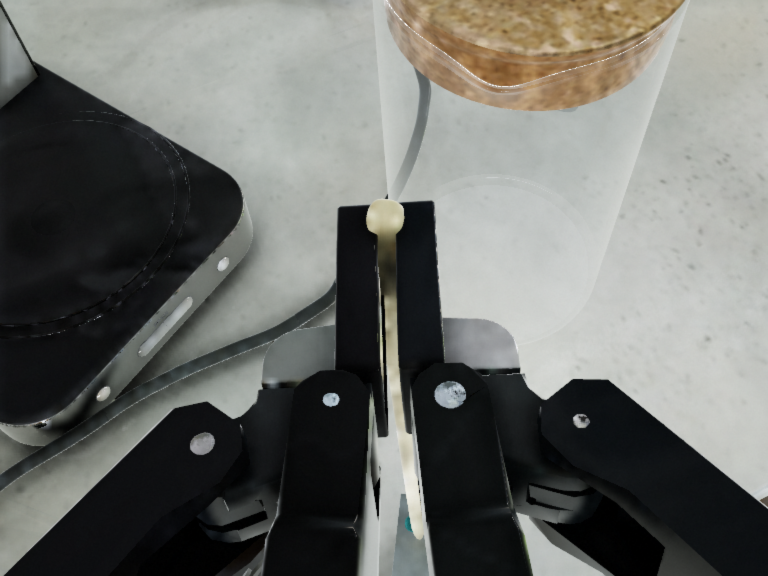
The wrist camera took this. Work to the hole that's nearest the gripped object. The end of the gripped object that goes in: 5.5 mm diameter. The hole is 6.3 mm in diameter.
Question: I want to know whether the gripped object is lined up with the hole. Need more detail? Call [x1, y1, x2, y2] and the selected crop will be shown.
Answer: [360, 476, 460, 576]
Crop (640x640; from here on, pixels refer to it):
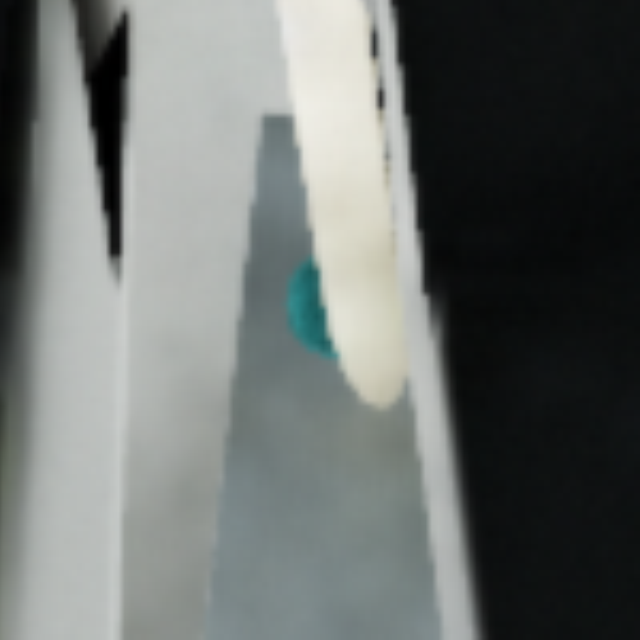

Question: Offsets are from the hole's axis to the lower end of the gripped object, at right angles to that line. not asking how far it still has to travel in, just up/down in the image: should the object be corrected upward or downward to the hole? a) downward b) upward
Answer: b

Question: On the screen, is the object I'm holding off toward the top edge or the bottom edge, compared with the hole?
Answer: bottom

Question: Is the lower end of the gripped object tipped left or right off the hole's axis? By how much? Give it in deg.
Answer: 1° right

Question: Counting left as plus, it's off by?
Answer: -2 mm

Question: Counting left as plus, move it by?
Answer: 2 mm

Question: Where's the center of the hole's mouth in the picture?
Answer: [341, 303]

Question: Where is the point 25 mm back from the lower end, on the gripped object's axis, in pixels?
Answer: [367, 279]

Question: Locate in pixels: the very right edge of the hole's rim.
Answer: [393, 303]

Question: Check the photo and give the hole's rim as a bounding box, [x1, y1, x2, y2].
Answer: [291, 253, 392, 354]

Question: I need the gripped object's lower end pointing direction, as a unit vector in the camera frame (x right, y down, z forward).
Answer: [0.06, 0.50, 0.86]

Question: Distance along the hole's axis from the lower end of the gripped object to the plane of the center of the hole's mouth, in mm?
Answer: 3 mm

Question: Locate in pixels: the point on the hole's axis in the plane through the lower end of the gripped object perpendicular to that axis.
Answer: [340, 290]

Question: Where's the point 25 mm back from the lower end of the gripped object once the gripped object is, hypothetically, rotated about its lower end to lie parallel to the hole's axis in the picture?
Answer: [375, 276]

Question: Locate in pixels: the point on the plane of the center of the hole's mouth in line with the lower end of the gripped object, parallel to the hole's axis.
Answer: [380, 401]

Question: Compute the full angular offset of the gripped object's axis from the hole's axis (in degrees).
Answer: 1
